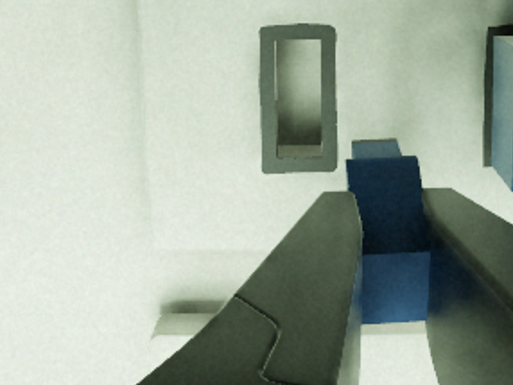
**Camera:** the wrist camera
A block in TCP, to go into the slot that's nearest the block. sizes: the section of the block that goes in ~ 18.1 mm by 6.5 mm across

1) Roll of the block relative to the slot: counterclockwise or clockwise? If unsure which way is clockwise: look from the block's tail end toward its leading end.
Counterclockwise
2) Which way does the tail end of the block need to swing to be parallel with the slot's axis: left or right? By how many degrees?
Left, 1°
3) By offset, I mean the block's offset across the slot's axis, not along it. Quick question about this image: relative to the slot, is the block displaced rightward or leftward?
It's displaced rightward.
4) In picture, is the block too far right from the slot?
Yes
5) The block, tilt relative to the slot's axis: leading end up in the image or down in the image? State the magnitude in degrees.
Up, 8°
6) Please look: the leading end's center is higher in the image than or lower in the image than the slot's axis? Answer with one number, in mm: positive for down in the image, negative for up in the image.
11.6
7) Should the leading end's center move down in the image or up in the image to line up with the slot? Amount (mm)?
Up, 11.6 mm
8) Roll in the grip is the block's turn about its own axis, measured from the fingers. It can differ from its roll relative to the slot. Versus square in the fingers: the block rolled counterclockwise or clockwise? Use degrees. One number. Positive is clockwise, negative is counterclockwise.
-1
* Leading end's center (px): (375, 197)
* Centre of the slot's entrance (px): (298, 99)
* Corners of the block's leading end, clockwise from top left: (351, 140), (397, 138), (397, 250), (353, 253)
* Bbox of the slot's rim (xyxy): [273, 38, 322, 158]
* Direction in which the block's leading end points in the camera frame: [0.00, -0.33, 0.95]
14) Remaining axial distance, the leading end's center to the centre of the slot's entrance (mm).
Hard to tell from nearly end-on: probably 8 to 22 mm. A look from the side would help.
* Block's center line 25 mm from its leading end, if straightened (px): (390, 259)
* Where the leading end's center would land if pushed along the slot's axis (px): (368, 170)
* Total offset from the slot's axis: 16.2 mm
